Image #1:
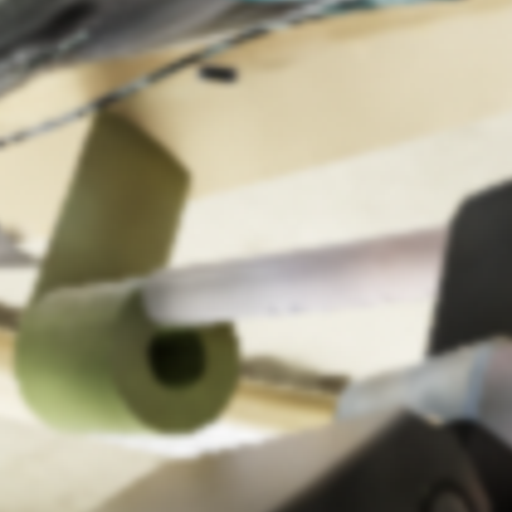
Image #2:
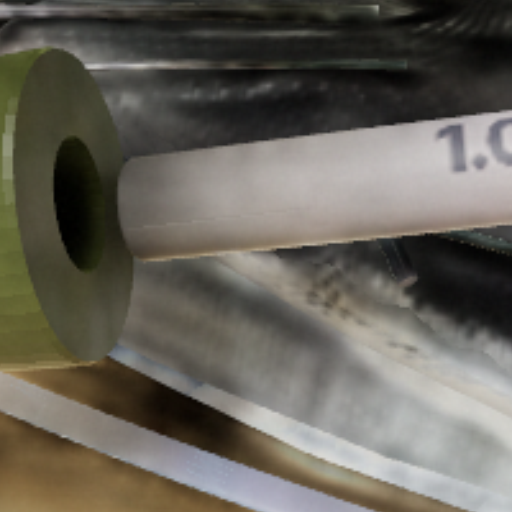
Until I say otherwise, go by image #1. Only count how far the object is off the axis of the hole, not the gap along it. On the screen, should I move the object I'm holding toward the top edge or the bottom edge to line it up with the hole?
bottom
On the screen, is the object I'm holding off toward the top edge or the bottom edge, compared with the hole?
top
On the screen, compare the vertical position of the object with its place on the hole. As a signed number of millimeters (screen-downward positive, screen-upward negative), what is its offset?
-8 mm
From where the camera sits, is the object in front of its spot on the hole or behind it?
in front
